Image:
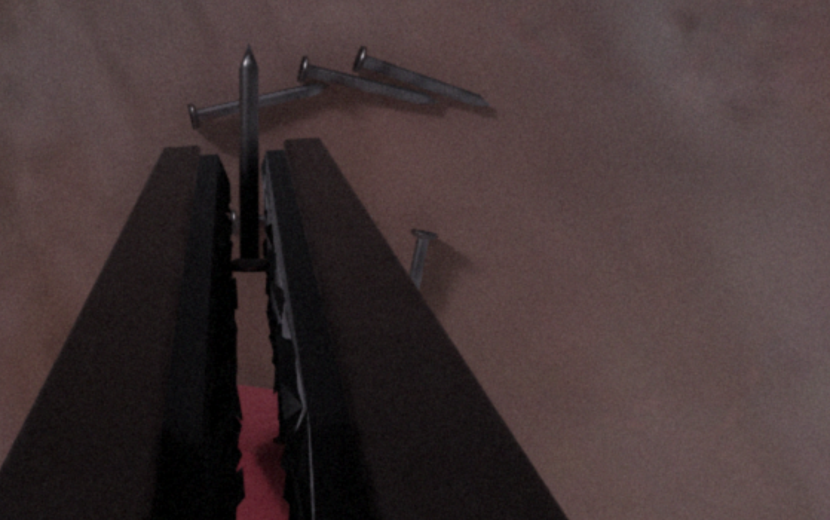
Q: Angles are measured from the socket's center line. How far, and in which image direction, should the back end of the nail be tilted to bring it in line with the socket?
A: 8° to the left
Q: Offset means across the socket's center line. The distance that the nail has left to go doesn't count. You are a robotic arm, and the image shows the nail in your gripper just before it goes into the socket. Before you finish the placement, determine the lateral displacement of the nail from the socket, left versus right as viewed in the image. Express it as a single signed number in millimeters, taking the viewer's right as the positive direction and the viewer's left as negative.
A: -2.6 mm
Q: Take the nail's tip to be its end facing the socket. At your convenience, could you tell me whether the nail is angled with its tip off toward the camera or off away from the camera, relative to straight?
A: Away
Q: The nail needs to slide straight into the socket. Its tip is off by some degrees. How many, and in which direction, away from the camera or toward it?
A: 5 degrees, away from the camera.
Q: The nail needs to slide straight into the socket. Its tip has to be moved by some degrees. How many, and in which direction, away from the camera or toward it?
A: 5 degrees, toward the camera.
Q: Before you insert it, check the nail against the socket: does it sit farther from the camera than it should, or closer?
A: Closer
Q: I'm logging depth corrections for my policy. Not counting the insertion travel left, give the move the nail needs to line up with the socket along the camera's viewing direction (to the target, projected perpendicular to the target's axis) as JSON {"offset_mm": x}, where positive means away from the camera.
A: {"offset_mm": 3.1}
